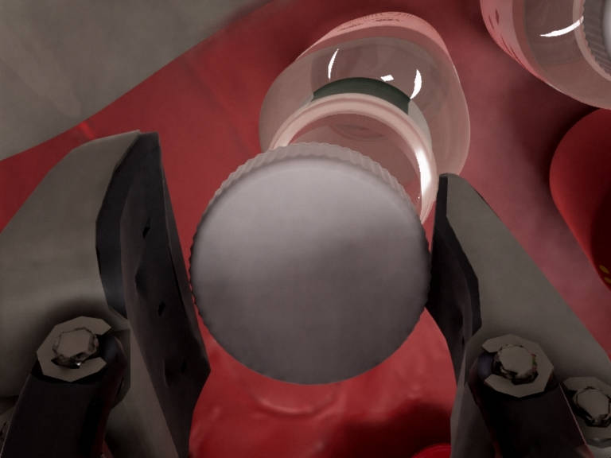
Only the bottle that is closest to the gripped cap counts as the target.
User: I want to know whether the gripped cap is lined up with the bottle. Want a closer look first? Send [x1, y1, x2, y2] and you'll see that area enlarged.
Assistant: [150, 0, 530, 380]
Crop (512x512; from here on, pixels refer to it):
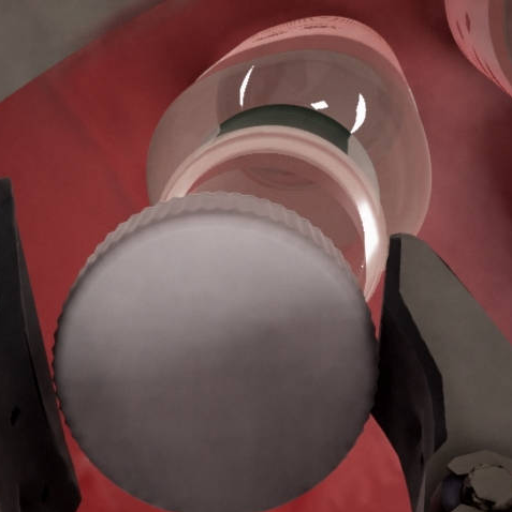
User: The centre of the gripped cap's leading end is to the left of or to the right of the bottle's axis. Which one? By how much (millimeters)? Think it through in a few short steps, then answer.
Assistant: Leading end at (216, 342), bottle at (266, 250)
Gap along the axis ≈ 44.2 mm
Pushed straight on, it lands at (249, 248)
Its miss has a component of 16.0 px to the left
Scale that way ≈ 5.6 px/mm
Offset = 16.0 / 5.6 = 2.9 mm
Answer: 2.9 mm left
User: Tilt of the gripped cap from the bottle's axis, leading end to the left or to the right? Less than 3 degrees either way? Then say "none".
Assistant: left
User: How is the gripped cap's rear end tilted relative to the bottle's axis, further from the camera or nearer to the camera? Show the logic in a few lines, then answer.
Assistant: Leading end at (216, 342)
10 mm back along its center line: (215, 365)
If it were straight, that would be at (206, 372)
The difference has a component of 8.7 px nearer to the camera
At about 7.21 px/mm, that's 8.7 / 7.21 = 1.2 mm
Its rear end leans asin(1.2 / 10) = 7° that way, so its leading end points further from the camera
Answer: nearer
